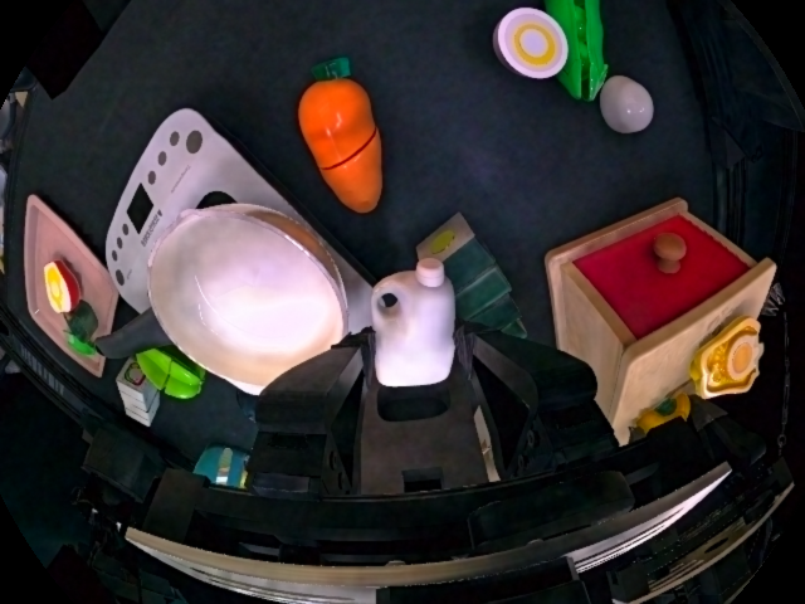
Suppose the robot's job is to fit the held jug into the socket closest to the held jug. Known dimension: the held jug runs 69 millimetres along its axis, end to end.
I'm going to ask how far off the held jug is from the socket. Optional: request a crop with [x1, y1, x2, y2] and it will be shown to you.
[290, 200, 560, 470]
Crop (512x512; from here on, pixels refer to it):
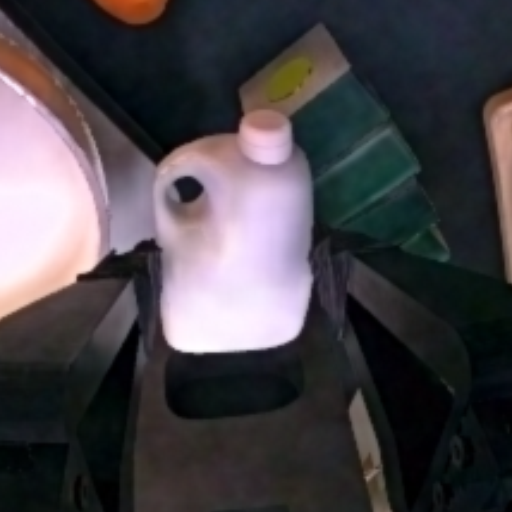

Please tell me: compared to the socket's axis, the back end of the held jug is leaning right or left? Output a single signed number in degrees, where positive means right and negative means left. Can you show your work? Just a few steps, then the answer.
Leading end at [232, 317]
50 mm back along its center line: [237, 185]
If it were straight, that would be at [223, 185]
The difference has a component of 13.7 px right
At about 4.07 px/mm, that's 13.7 / 4.07 = 3.4 mm
Its back end leans asin(3.4 / 50) = 4° that way, so its leading end points left
Final answer: 4

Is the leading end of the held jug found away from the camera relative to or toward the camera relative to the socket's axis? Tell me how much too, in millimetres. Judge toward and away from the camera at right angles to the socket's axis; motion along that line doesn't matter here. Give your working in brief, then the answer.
Leading end at [232, 317], socket at [233, 377]
Gap along the axis ≈ 23.6 mm
Pushed straight in, it lands at [235, 362]
Its miss has a component of 14.3 px away from the camera
Scale that way ≈ 2.44 px/mm
Offset = 14.3 / 2.44 = 5.9 mm
Final answer: away, 5.9 mm

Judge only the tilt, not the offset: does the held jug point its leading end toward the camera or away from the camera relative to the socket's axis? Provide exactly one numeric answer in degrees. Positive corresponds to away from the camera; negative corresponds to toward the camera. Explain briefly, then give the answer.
If it were straight, the held jug would be seen about 40° from end-on
It's seen about 40° from end-on
Its back end leans 40 - 40 = 0°
Final answer: 0
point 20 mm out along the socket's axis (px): [231, 339]
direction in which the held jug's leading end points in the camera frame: [0.00, 0.79, 0.61]
